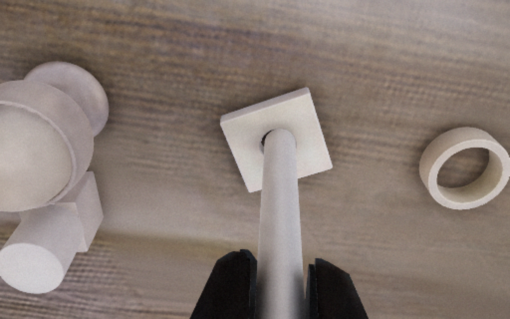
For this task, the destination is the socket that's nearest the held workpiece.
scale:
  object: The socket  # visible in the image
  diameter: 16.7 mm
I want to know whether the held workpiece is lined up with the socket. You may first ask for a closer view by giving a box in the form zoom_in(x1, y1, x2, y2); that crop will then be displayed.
zoom_in(230, 100, 340, 210)
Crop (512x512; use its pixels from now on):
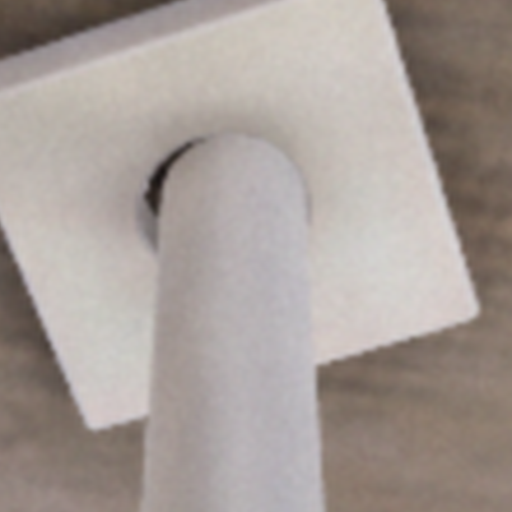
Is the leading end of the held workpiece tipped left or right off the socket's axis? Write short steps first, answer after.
Leading end at (232, 197)
50 mm back along its center line: (240, 467)
If it were straight, that would be at (265, 462)
The difference has a component of 25.2 px left
At about 11.97 px/mm, that's 25.2 / 11.97 = 2.1 mm
Its tail end leans asin(2.1 / 50) = 2° that way, so its leading end points right
Final answer: Right
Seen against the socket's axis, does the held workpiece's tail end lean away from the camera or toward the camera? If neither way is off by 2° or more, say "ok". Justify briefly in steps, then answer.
If it were straight, the held workpiece would be seen about 27° from end-on
It's seen about 27° from end-on
Its tail end leans 27 - 27 = 0°
Final answer: ok
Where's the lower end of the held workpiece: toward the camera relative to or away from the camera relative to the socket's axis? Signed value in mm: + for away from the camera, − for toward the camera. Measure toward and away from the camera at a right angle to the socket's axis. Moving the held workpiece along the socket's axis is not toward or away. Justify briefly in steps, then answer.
Leading end at (232, 197), socket at (223, 211)
Gap along the axis ≈ 3.4 mm
Pushed straight in, it lands at (231, 183)
Its miss has a component of 26.8 px toward the camera
Scale that way ≈ 8.41 px/mm
Offset = 26.8 / 8.41 = 3.2 mm
Final answer: -3.2
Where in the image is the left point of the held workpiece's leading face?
(161, 204)
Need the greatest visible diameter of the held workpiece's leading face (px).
143 px
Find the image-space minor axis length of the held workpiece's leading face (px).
125 px
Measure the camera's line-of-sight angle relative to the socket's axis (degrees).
27°
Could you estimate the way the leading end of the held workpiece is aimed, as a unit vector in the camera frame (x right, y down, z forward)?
[0.03, -0.49, 0.87]
